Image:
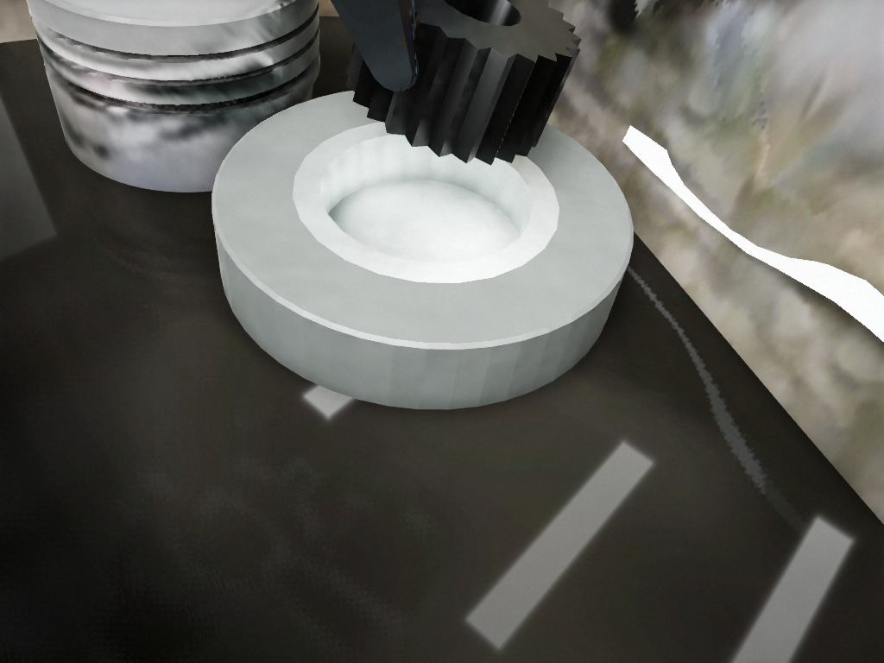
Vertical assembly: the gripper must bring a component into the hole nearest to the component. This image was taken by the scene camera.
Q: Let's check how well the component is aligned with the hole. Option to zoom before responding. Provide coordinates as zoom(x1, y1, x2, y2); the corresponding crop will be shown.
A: zoom(220, 0, 680, 460)
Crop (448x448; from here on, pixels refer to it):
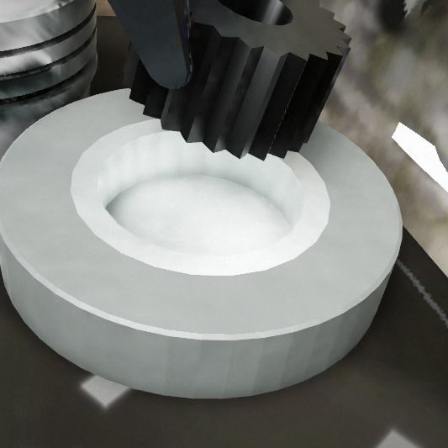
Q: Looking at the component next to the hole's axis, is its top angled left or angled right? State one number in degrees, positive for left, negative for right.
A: -12
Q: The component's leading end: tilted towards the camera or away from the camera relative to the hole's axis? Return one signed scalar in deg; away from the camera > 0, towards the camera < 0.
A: -3
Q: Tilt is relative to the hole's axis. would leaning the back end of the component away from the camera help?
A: no
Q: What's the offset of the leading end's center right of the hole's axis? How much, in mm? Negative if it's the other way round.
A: +1.1
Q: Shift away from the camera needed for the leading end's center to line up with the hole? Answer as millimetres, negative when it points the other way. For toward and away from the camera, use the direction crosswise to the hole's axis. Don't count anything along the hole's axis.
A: -7.2
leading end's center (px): [217, 102]
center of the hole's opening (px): [202, 187]
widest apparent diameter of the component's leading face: 198 px
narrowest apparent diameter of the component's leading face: 90 px
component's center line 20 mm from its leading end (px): [251, 5]
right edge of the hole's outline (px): [304, 199]
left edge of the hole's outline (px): [98, 174]
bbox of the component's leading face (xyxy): [122, 50, 308, 161]
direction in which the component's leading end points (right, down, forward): [-0.31, 0.68, 0.66]
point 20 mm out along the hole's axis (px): [212, 101]
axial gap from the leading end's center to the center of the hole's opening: 15.9 mm
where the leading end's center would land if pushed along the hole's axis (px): [209, 168]
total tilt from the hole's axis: 12°
